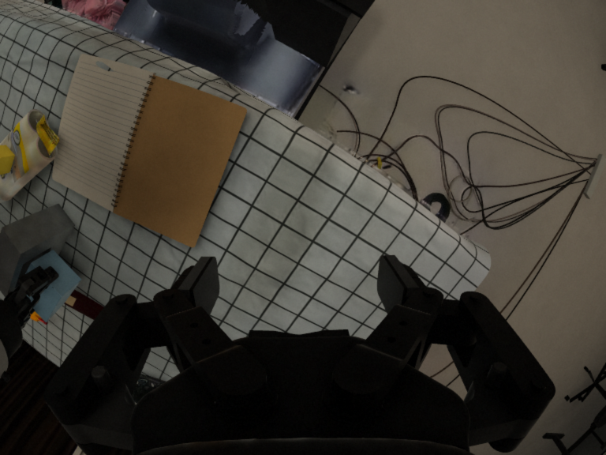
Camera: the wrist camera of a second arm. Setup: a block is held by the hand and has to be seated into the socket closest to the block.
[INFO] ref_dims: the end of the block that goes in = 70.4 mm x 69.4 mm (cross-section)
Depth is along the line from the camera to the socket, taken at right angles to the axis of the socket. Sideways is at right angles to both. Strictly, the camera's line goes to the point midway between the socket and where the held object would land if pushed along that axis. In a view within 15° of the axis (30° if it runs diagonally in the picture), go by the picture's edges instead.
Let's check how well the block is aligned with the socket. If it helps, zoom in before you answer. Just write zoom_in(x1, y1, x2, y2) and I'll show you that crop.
zoom_in(0, 230, 100, 330)
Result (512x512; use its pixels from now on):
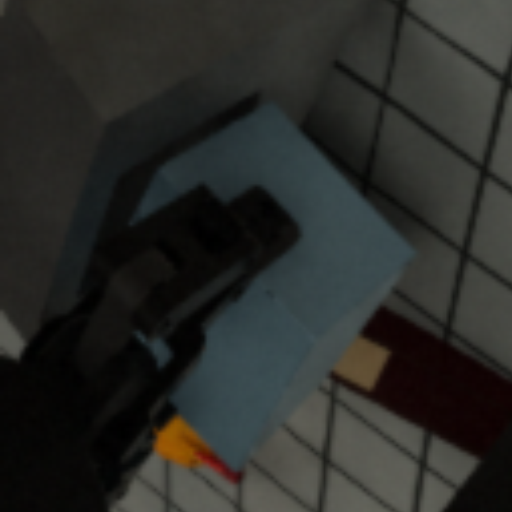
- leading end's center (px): (176, 202)
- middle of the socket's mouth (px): (167, 192)
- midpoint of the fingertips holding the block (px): (232, 286)
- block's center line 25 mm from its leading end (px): (226, 258)
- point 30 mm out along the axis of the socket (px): (223, 263)
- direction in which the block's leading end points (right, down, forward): [-0.65, -0.70, -0.31]
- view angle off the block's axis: 77°
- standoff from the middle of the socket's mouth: 4.2 mm
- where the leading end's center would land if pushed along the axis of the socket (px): (168, 192)
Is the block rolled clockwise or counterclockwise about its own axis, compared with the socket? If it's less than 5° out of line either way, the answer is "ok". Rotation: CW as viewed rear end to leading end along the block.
clockwise
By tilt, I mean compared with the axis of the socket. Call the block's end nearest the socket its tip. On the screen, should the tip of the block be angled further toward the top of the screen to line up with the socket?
Yes
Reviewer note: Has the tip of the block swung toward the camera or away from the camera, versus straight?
The tip has swung 3° toward the camera.
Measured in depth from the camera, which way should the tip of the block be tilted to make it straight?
Away from the camera
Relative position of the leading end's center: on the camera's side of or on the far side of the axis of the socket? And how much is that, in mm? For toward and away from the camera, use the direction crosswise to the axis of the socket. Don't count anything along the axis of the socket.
Can't tell exactly from this view: somewhere between 5.0 mm to the camera's side and 14.0 mm to the far side. A closer look or another angle would help.
